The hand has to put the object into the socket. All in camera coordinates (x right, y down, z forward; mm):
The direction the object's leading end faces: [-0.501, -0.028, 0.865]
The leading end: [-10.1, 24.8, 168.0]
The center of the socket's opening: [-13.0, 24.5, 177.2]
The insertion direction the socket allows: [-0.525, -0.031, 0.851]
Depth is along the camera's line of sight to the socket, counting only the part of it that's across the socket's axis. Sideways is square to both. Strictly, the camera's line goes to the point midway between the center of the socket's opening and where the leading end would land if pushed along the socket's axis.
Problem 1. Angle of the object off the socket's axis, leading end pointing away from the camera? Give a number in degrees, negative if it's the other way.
1.6
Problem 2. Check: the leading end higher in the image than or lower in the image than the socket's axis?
Lower
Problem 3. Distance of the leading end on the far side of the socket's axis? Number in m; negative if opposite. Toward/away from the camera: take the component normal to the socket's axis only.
-0.0022
